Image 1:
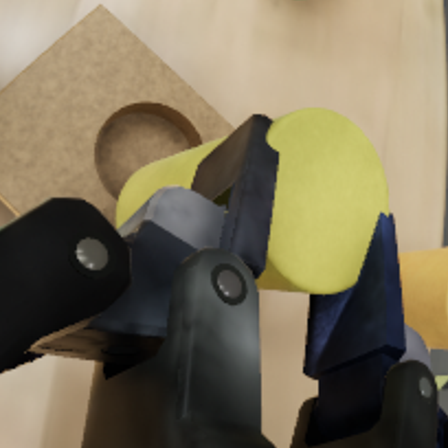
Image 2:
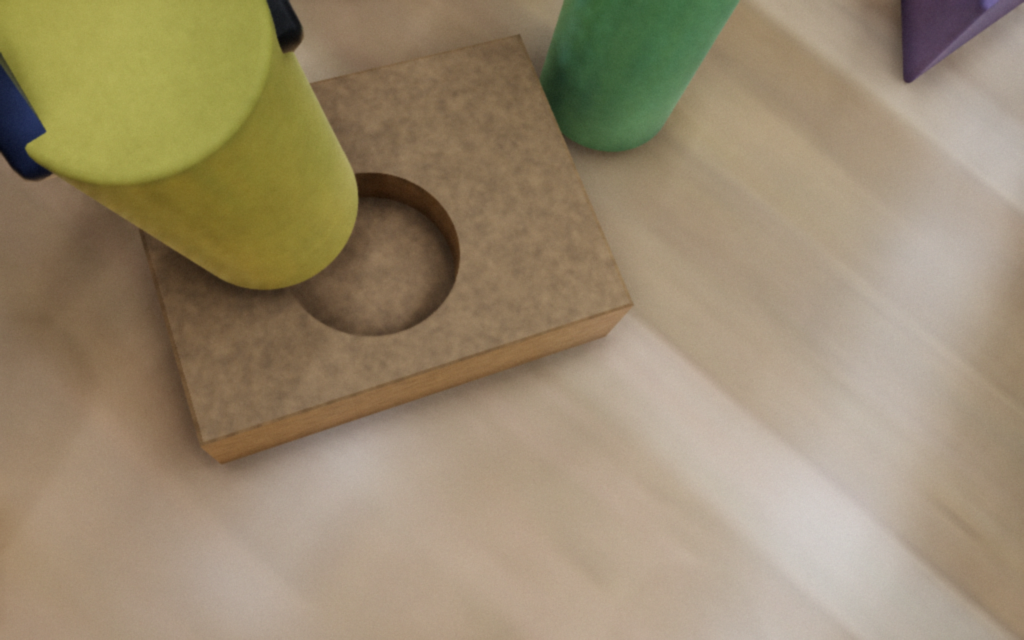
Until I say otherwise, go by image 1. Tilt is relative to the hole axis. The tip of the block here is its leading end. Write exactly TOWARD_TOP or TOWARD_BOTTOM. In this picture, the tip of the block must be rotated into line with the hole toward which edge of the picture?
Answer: TOWARD_BOTTOM
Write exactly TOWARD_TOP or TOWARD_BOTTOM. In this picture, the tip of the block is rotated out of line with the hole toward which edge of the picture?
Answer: TOWARD_TOP
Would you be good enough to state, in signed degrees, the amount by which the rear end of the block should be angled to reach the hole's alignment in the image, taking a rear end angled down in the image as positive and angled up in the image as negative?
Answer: -3°
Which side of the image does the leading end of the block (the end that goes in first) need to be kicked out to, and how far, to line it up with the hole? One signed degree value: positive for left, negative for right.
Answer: -11°
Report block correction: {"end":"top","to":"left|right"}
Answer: {"end":"top","to":"left"}
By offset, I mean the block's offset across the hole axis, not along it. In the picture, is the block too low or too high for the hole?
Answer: It's too low in the picture.
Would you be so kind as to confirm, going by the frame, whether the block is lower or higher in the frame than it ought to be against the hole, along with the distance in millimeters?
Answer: Lower, 22.3 mm
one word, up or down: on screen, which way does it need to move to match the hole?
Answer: up
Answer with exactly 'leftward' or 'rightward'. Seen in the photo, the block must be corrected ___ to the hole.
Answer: leftward
